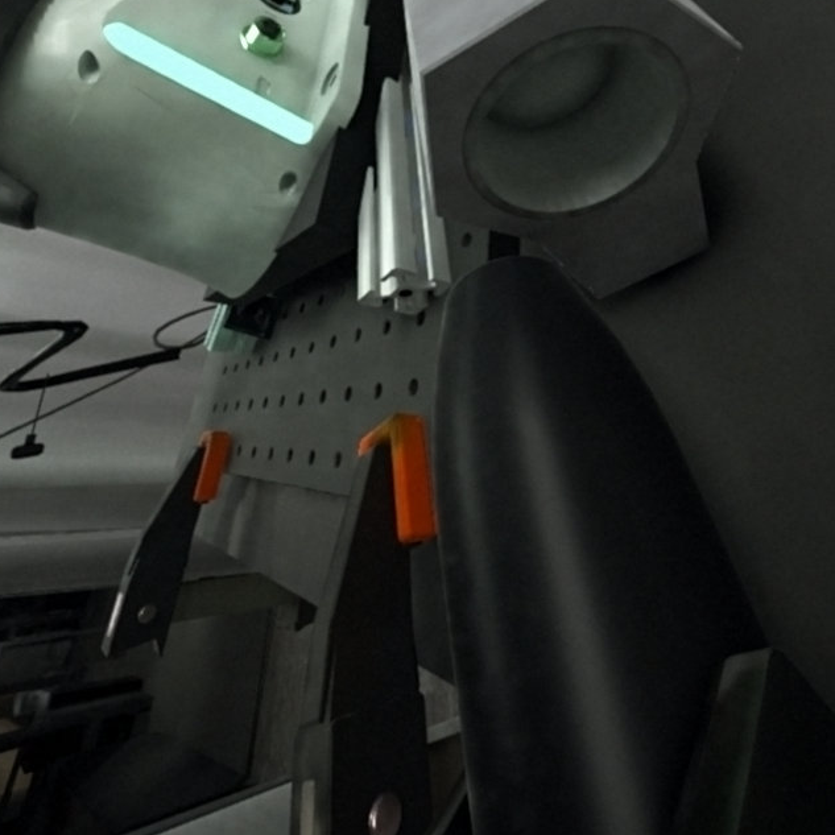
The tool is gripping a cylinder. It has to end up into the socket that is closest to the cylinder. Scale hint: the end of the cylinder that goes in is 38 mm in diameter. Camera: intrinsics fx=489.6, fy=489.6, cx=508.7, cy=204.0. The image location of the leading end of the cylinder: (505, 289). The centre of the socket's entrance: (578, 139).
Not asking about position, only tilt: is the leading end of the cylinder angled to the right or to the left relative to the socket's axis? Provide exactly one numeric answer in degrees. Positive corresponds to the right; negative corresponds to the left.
-1
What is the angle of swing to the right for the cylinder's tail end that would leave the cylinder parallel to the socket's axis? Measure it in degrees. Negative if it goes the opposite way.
-1
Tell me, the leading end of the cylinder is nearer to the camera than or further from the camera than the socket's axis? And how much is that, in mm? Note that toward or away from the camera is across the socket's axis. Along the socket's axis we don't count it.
21.9 mm further
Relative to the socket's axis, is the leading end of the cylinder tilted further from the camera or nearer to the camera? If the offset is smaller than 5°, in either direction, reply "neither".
neither
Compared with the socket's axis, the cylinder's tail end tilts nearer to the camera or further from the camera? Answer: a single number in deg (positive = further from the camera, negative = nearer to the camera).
1
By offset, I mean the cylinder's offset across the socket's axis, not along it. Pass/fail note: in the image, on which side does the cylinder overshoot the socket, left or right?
Left
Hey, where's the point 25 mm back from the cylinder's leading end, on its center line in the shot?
(539, 409)
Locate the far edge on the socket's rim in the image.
(592, 204)
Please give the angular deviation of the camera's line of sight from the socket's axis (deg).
44
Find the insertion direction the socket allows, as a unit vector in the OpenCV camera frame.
[-0.22, -0.70, 0.68]
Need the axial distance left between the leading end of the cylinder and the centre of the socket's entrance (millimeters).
11.3
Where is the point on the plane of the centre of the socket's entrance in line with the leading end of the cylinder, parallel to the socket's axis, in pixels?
(494, 247)
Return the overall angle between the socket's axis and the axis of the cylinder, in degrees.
1
